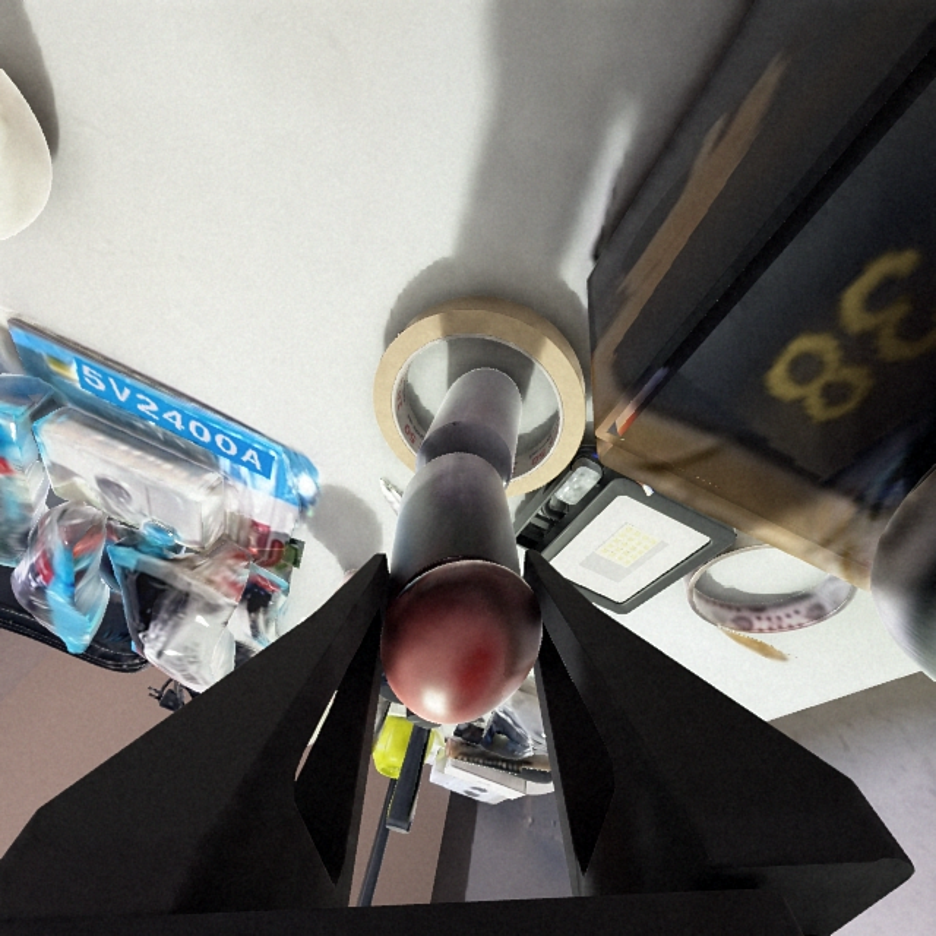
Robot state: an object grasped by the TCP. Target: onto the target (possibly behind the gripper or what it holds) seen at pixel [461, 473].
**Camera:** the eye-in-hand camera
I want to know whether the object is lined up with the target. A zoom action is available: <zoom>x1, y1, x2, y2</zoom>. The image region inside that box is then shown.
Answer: <zoom>220, 290, 690, 760</zoom>
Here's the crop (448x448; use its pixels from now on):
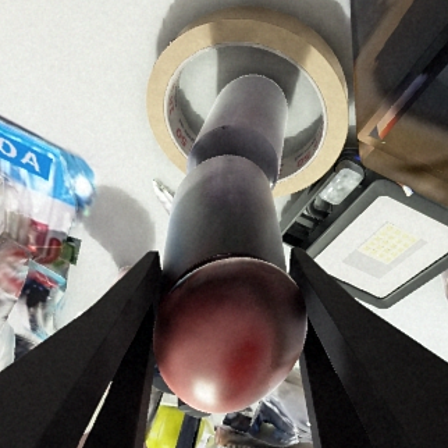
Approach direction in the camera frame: [0.19, -0.61, 0.77]
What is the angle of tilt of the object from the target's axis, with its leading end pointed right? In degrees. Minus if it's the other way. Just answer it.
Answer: -9
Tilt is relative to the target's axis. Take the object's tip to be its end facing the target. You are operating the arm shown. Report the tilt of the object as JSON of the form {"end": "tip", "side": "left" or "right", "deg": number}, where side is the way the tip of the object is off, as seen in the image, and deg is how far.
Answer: {"end": "tip", "side": "left", "deg": 9}
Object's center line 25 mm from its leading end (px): [222, 248]
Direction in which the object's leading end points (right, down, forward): [-0.05, -0.37, 0.93]
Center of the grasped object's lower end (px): [221, 212]
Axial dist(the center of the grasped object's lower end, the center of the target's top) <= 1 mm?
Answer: No
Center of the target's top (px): [230, 175]
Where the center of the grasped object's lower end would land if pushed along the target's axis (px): [230, 184]
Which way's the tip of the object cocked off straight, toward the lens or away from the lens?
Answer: Away
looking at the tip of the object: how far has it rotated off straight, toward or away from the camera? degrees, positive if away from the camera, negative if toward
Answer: +20°
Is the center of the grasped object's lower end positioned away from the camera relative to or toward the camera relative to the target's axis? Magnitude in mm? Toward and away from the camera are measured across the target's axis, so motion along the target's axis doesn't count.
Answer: Away, 5.2 mm
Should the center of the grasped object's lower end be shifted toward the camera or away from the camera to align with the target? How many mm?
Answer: Toward, 5.2 mm
